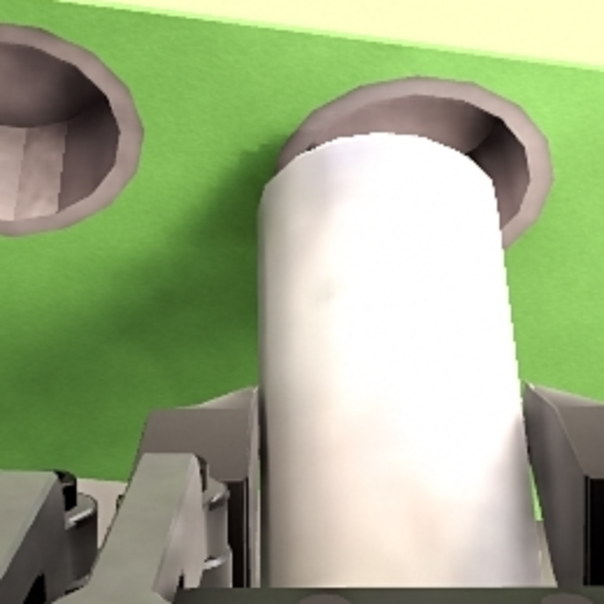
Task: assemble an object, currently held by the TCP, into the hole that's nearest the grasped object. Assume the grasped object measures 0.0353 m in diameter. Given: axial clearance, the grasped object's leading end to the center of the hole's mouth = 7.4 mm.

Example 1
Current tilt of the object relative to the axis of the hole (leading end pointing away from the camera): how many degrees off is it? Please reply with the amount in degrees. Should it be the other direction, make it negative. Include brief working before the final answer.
If it were straight, the object would be seen about 45° from end-on
It's seen about 55° from end-on
Its back end leans 55 - 45 = 10° away from the camera, so its leading end points towards the camera
Final answer: -10
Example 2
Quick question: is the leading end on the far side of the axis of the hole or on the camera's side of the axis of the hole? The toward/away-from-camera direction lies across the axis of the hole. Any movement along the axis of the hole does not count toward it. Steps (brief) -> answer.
Leading end at [376, 196], hole at [412, 183]
Gap along the axis ≈ 7.4 mm
Pushed straight in, it lands at [372, 163]
Its miss has a component of 24.0 px towards the camera
Scale that way ≈ 4.66 px/mm
Offset = 24.0 / 4.66 = 5.2 mm
Final answer: camera's side
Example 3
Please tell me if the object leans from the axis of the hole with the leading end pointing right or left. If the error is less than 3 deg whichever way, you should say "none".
none
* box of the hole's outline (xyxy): [294, 94, 530, 265]
